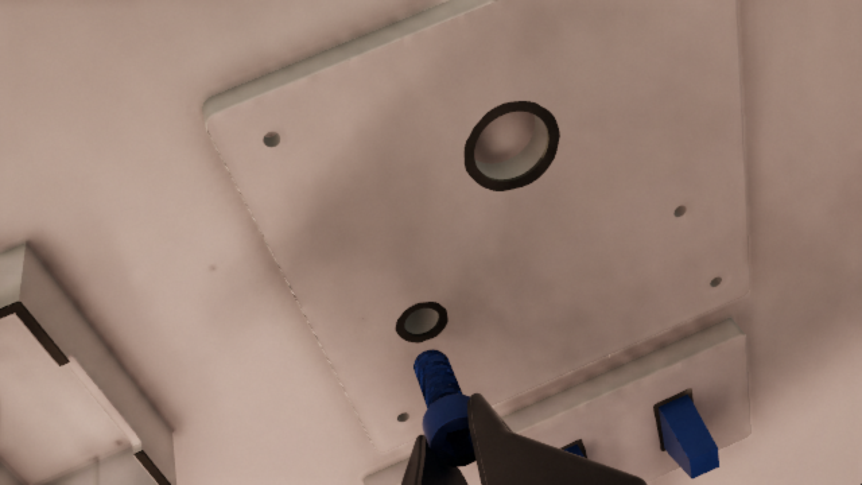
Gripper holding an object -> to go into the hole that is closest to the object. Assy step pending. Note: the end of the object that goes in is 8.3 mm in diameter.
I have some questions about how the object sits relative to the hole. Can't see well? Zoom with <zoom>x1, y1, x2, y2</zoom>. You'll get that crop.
<zoom>310, 235, 560, 485</zoom>
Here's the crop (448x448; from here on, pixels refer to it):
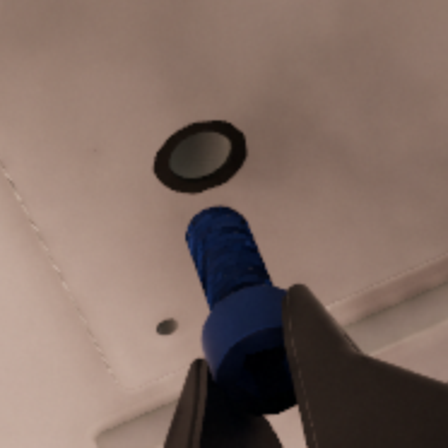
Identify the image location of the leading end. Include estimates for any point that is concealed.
(216, 232)
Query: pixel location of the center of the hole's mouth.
(201, 157)
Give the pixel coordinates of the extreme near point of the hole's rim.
(191, 135)
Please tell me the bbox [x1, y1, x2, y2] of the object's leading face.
[185, 205, 248, 258]
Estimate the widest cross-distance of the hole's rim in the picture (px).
65 px
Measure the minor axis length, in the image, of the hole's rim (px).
47 px
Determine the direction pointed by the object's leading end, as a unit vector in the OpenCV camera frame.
[-0.22, -0.44, 0.87]
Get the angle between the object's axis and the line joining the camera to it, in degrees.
37 degrees
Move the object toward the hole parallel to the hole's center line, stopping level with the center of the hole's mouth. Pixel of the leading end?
(191, 172)
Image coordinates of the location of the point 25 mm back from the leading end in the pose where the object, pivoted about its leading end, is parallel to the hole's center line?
(279, 376)
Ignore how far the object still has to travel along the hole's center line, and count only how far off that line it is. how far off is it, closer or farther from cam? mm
farther, 1.8 mm
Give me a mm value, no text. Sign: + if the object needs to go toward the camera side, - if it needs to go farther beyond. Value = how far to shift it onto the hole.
1.8
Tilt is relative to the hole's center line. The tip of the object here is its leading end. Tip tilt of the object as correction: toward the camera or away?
As correction, the tip should be tilted 10° toward the camera.
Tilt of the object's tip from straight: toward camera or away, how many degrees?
Away, 10°
